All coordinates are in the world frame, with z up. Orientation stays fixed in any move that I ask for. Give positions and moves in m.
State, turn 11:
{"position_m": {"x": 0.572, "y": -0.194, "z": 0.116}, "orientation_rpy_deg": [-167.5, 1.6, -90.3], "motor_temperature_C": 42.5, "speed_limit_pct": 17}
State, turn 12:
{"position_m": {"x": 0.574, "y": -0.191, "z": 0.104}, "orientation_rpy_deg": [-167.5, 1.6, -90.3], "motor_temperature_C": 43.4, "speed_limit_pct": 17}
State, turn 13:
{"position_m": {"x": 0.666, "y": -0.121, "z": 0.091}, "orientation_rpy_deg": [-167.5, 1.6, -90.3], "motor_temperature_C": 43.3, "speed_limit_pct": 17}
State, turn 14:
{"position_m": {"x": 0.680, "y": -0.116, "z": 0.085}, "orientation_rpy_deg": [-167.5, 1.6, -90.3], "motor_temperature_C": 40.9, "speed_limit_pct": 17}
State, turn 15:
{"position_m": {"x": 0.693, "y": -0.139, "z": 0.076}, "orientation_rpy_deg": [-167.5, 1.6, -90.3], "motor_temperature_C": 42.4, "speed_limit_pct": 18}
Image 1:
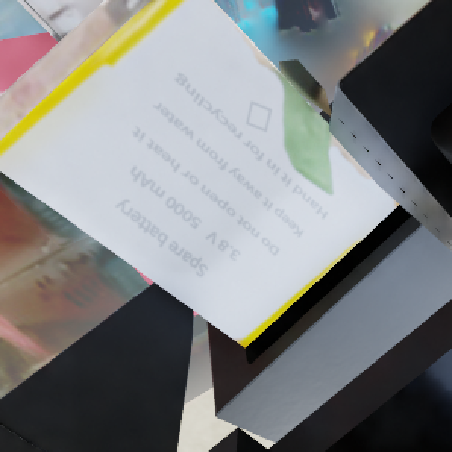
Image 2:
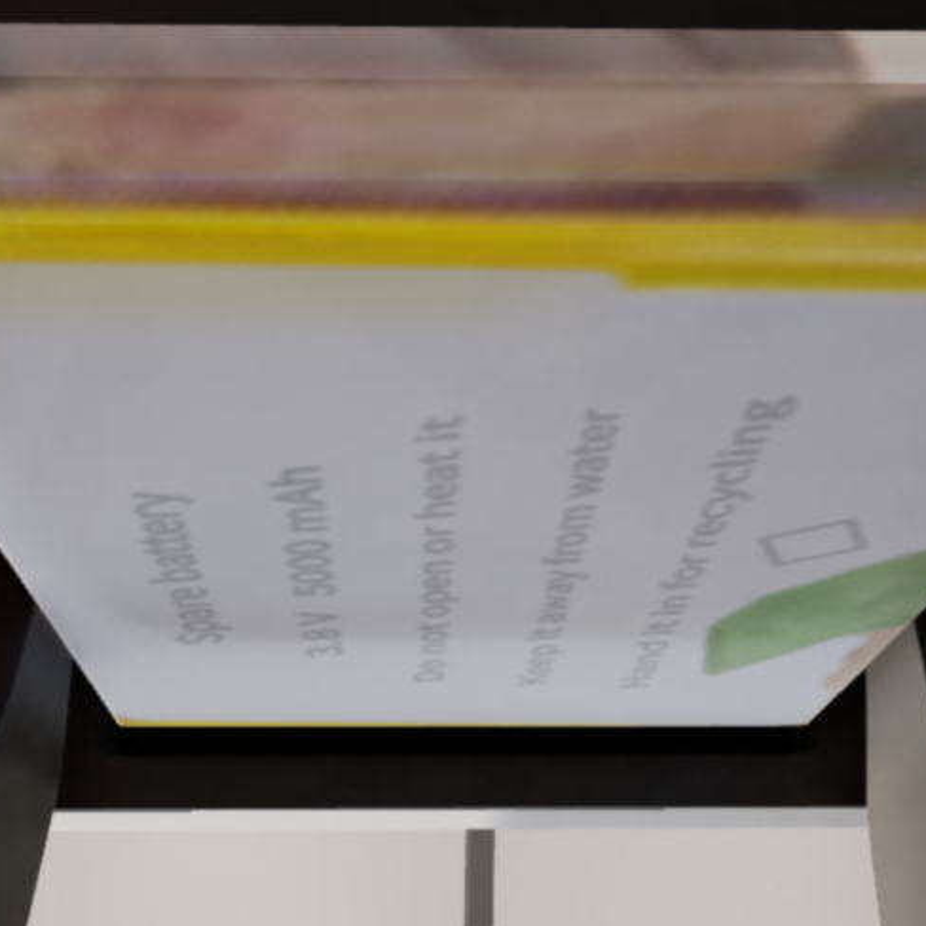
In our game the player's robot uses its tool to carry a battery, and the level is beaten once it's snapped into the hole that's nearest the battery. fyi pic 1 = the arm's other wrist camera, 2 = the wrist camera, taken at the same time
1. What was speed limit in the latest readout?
18%

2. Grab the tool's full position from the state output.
{"x": 0.693, "y": -0.139, "z": 0.076}
